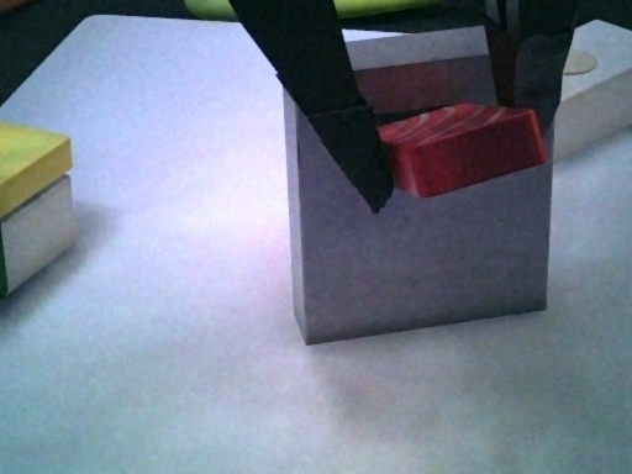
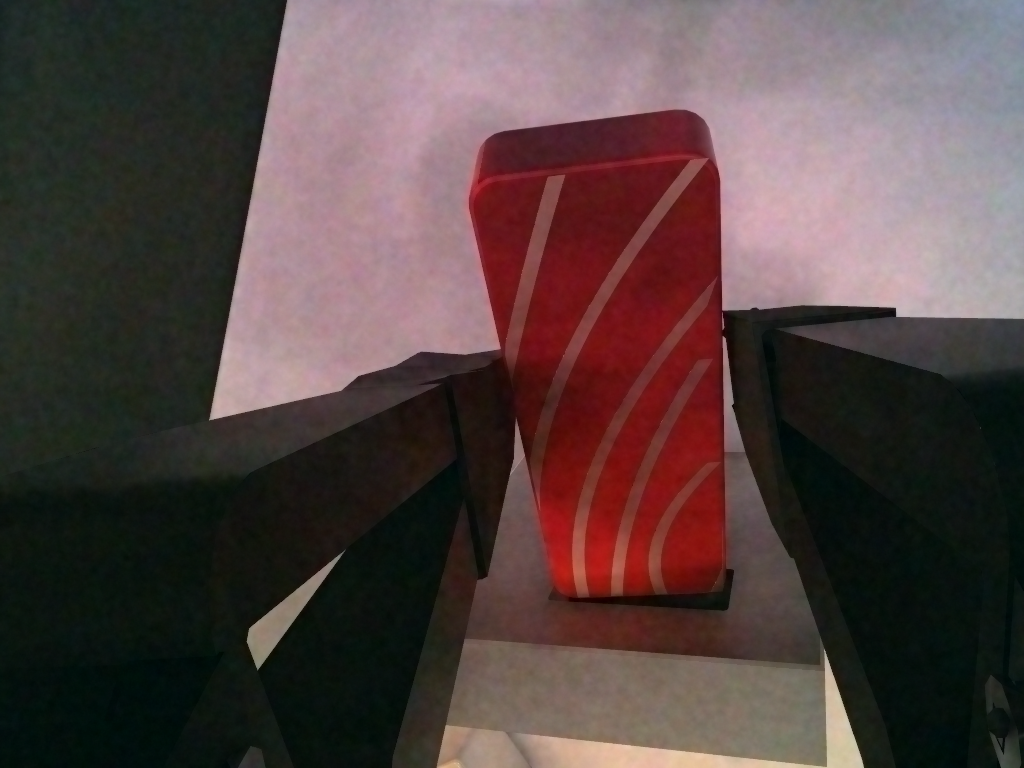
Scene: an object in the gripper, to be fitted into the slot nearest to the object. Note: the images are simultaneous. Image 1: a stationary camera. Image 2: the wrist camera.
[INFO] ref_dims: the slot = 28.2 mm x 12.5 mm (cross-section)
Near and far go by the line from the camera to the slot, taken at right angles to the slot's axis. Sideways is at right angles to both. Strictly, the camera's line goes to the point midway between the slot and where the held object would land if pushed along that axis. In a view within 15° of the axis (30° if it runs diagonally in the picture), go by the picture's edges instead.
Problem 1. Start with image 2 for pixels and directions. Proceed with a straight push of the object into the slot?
Not yet. Tilt the object's rear end 24° away from the viewer, pivoting on its leading end. Turn it 10° clockwise, as seen from its rear end. Then slide it straight in.
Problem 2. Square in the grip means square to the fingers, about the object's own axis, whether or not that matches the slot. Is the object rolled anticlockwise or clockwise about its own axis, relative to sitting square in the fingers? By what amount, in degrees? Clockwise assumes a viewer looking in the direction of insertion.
clockwise, 1°
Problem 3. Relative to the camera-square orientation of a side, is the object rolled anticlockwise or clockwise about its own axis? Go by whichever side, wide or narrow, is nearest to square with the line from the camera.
clockwise
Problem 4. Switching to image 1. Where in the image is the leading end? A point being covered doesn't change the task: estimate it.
(413, 139)
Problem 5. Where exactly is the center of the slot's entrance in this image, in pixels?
(410, 133)
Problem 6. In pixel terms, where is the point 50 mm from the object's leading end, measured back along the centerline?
(454, 149)
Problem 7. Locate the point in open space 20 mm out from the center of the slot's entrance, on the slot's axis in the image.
(433, 171)
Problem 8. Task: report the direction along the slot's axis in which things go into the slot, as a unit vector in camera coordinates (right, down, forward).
[-0.21, -0.48, 0.85]
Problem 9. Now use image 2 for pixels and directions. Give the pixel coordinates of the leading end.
(640, 569)
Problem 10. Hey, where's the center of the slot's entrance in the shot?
(641, 584)
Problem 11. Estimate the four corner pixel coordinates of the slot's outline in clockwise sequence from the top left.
(566, 561), (734, 569), (727, 610), (546, 600)
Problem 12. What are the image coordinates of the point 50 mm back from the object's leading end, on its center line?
(611, 325)
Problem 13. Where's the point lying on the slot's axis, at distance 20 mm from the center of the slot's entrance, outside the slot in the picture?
(631, 469)
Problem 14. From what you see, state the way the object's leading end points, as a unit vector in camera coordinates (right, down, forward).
[0.16, 0.74, 0.65]
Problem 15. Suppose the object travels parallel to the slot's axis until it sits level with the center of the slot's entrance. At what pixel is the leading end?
(641, 582)
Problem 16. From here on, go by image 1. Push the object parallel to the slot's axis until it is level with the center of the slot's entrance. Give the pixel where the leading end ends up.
(410, 135)
